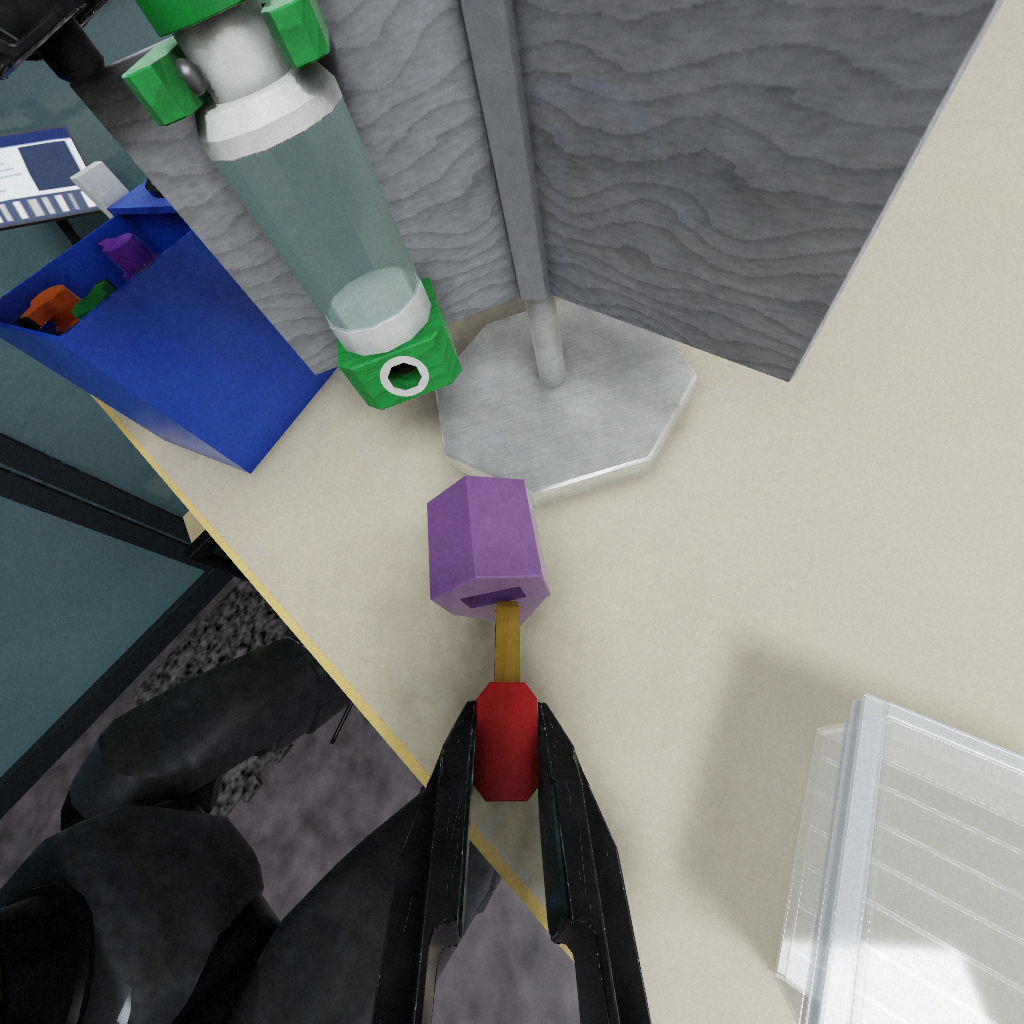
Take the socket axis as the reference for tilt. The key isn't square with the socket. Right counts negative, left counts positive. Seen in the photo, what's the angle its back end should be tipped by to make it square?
-8°

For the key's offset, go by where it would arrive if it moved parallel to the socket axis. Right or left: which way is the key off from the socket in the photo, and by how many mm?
Right, 4.9 mm
